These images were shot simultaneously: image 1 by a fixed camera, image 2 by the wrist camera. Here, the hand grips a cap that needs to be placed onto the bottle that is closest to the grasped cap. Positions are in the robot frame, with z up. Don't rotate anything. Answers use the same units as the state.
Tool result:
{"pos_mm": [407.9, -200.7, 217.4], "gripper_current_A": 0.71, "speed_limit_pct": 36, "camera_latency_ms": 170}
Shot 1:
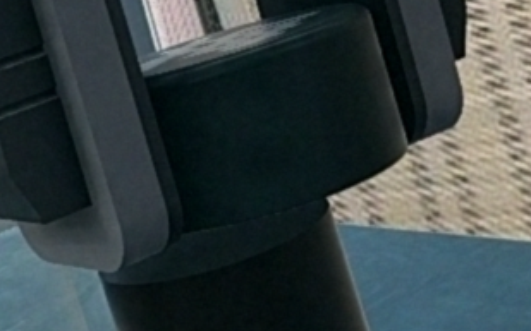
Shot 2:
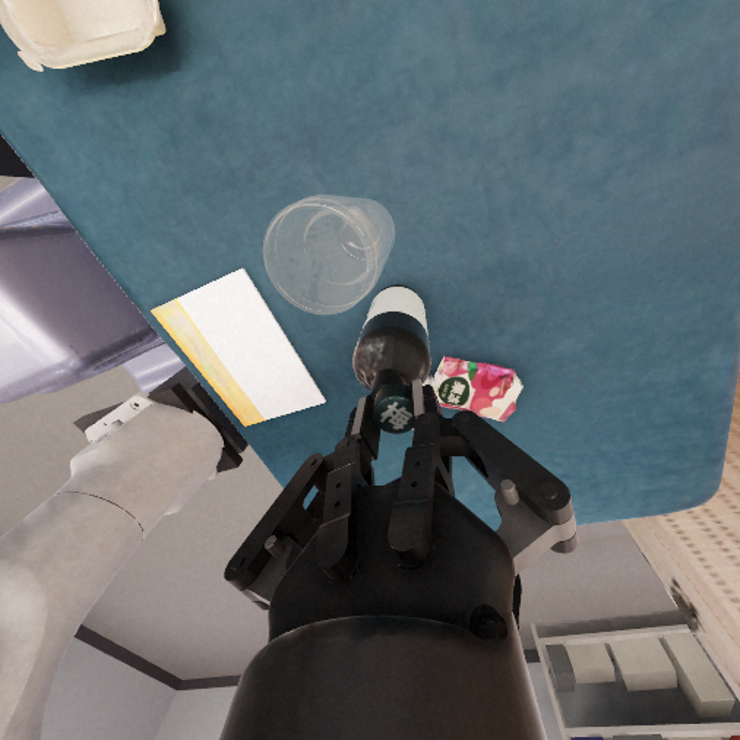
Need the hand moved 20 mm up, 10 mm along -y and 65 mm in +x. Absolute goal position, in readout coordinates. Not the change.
[472.9, -210.7, 237.4]
